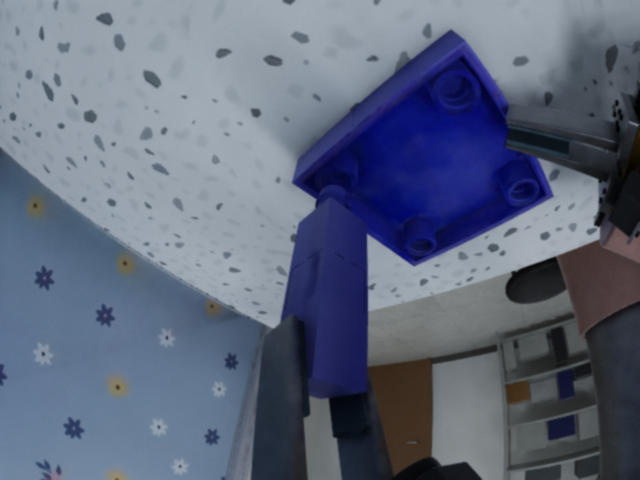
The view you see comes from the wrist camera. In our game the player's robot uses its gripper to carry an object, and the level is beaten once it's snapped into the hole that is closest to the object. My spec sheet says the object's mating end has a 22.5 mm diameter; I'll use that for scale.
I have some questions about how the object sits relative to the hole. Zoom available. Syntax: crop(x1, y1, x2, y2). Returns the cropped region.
crop(220, 70, 470, 320)
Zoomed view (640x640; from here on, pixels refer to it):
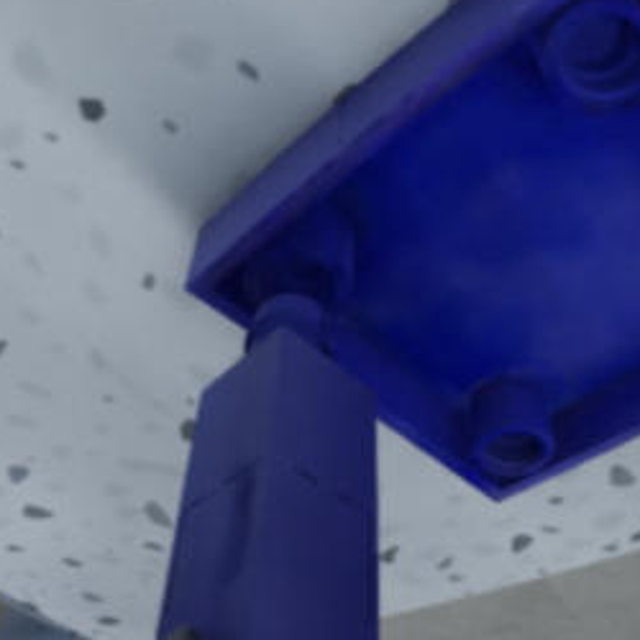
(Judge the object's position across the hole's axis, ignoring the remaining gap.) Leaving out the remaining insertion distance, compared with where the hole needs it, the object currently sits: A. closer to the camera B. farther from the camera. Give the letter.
A
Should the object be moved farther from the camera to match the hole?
Yes
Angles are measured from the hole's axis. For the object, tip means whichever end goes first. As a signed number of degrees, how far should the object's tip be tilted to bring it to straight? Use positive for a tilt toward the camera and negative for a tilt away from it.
+4°
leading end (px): [293, 323]
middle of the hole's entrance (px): [297, 288]
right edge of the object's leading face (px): [332, 327]
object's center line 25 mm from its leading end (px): [287, 390]
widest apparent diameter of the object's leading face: 78 px
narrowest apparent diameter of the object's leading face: 60 px
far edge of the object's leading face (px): [290, 352]
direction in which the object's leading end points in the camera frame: [0.09, -0.74, 0.66]
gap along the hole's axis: 29.3 mm
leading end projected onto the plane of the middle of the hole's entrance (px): [300, 254]
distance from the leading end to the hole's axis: 13.5 mm
